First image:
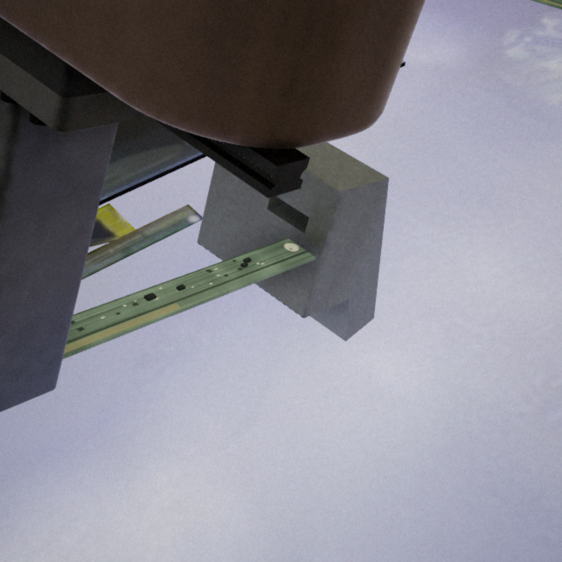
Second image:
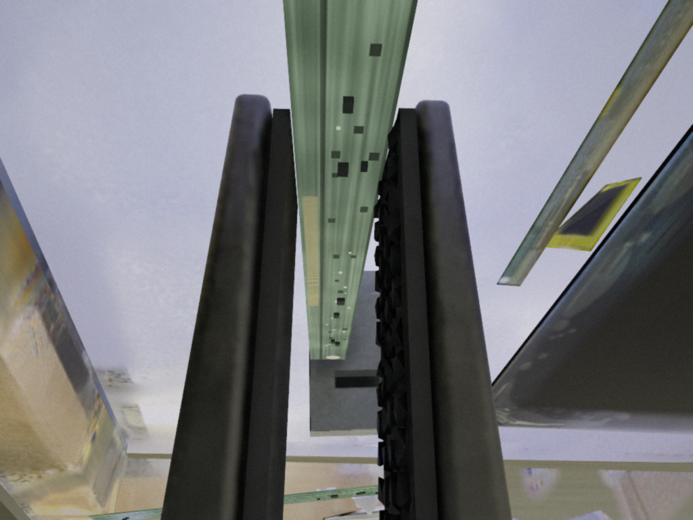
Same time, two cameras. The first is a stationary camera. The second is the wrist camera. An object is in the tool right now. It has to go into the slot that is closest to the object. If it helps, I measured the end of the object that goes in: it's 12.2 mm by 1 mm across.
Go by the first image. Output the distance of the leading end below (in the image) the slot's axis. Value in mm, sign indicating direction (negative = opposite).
+12.1
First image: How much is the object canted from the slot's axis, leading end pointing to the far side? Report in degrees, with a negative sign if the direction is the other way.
0
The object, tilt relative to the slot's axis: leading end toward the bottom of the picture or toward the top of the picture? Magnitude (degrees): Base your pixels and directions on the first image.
1 deg up
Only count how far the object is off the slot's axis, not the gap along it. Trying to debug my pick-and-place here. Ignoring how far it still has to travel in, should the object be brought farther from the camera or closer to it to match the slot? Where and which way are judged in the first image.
Farther
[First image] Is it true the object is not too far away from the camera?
Yes
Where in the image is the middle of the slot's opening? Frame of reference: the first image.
(287,213)
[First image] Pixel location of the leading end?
(301,248)
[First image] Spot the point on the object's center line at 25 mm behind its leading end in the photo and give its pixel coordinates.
(248,268)
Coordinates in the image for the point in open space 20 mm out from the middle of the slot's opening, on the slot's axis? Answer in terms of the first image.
(245,225)
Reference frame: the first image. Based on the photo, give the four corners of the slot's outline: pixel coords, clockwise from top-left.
(271,193), (309,217), (304,233), (266,209)
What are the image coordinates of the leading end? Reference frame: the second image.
(328,358)
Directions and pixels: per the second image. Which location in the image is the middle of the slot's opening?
(359,378)
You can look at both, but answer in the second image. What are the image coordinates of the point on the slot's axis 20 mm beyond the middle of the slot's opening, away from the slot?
(364,367)
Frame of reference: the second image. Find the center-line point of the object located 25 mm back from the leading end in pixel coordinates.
(329,339)
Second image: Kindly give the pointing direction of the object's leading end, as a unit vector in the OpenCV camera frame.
[-0.05, 0.39, 0.92]
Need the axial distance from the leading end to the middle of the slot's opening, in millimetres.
2.7
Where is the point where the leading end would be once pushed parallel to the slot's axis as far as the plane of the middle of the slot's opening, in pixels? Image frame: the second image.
(327,359)
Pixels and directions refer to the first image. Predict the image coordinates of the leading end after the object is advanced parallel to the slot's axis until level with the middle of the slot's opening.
(306,246)
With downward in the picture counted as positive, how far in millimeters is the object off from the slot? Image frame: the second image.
-6.4 mm
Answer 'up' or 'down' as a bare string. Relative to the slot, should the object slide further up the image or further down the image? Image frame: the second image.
down
